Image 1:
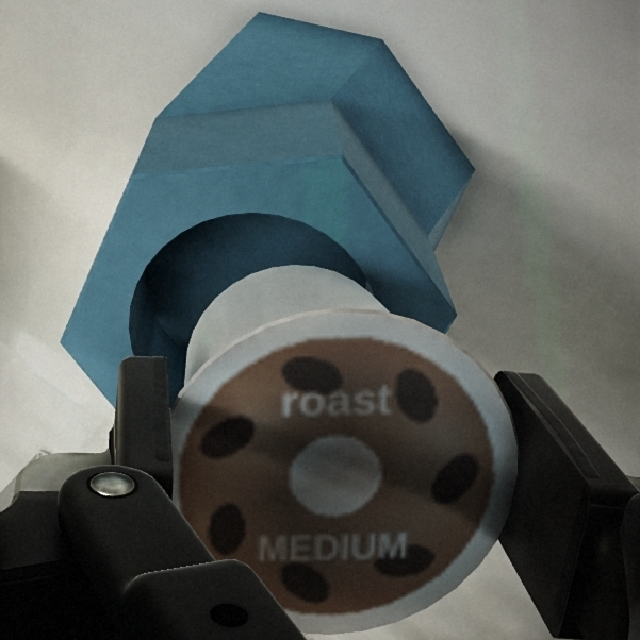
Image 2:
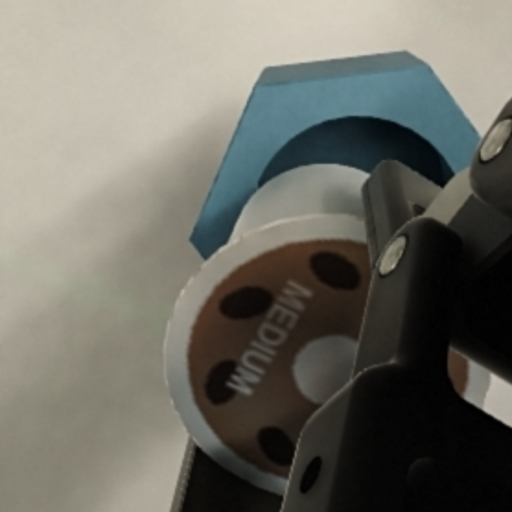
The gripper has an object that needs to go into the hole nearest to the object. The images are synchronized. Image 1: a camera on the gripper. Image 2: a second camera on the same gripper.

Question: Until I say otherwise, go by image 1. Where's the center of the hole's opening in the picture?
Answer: [251, 330]

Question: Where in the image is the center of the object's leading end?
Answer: [289, 361]

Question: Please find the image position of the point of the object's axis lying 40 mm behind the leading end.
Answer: [329, 468]

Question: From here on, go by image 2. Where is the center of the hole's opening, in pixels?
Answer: [357, 221]

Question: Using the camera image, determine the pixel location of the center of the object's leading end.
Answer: [324, 245]

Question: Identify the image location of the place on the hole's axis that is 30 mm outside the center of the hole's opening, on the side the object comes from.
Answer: [367, 267]

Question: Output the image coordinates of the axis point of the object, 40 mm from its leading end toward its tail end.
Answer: [327, 353]

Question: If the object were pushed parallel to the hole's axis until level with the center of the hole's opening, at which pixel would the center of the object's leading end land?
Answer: [324, 240]

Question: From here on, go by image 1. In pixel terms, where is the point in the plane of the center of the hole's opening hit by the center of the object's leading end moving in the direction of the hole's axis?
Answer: [289, 352]

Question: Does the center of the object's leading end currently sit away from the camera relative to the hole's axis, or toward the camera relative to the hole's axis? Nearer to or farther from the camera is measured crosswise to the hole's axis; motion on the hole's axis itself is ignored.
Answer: Away

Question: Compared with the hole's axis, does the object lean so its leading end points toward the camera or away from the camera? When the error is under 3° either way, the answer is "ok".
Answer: Away

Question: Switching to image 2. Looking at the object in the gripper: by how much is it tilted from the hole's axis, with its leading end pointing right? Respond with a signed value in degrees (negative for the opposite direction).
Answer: +1
